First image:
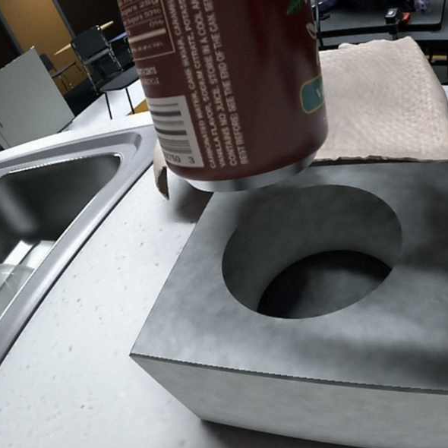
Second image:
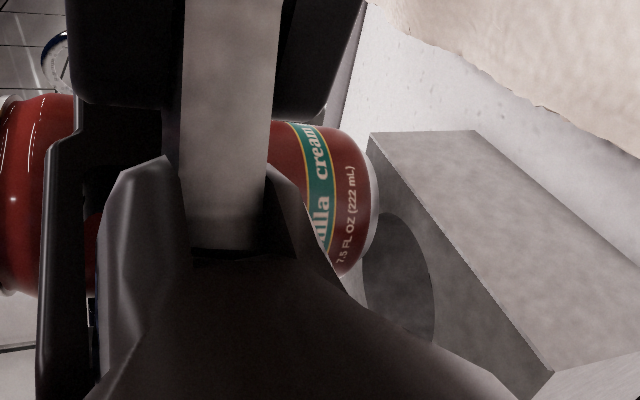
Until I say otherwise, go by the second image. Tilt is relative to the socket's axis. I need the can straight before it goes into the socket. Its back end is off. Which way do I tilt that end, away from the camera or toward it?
Away from the camera.

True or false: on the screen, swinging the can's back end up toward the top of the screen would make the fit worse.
True

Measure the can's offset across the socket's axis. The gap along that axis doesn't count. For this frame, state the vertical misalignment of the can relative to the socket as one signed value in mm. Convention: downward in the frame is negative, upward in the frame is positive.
+33.7 mm

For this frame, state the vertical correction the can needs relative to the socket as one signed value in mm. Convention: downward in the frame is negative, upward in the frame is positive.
-33.7 mm

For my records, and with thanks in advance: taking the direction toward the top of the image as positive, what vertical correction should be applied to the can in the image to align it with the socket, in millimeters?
-33.7 mm
